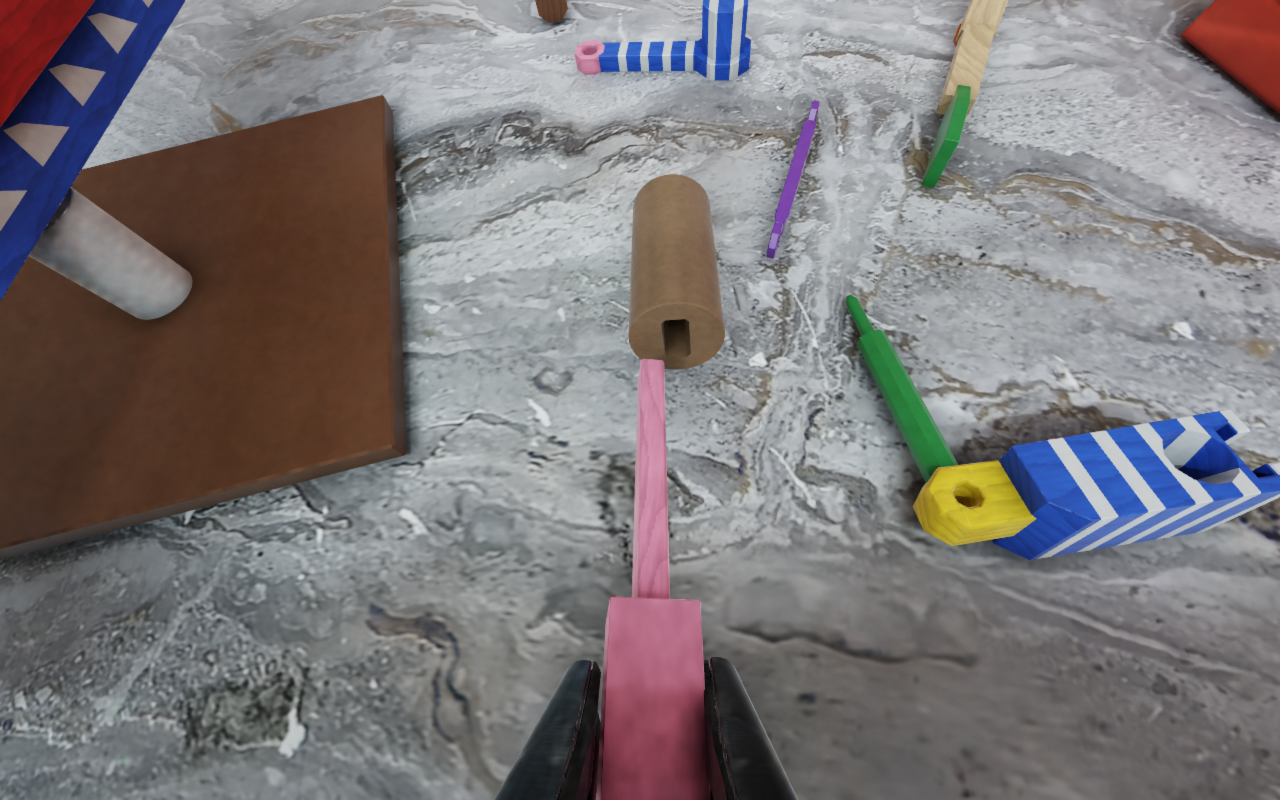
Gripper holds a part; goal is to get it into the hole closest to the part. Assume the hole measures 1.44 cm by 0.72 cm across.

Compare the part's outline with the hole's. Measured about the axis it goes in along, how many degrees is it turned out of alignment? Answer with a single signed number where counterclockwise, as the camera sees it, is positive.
-12 degrees

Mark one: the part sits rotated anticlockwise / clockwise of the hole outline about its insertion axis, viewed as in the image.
clockwise

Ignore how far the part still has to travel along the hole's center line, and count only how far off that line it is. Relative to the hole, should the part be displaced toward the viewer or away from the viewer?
Toward the viewer

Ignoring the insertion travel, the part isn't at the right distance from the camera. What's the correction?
Bring it closer to the camera.

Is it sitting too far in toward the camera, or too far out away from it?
Too far out away from it

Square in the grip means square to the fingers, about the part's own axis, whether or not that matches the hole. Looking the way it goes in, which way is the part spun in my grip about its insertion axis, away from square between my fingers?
Clockwise

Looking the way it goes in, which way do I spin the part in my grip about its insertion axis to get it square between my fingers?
Counterclockwise

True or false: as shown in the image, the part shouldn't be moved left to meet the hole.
True
